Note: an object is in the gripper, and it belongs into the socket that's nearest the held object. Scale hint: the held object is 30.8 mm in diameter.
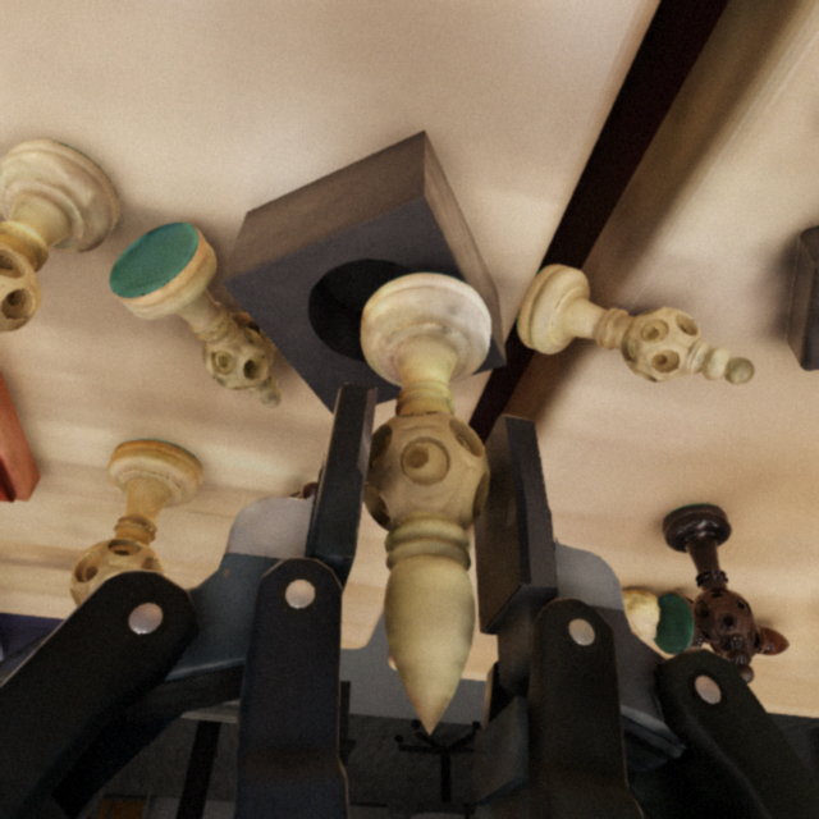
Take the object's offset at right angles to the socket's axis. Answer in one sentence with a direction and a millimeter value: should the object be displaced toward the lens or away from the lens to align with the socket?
It should be displaced 3 mm away from the lens.

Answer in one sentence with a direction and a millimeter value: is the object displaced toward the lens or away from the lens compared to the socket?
It is displaced 3 mm toward the lens.

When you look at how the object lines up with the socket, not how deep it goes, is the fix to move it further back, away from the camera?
Yes

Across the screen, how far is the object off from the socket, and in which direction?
13 mm to the right
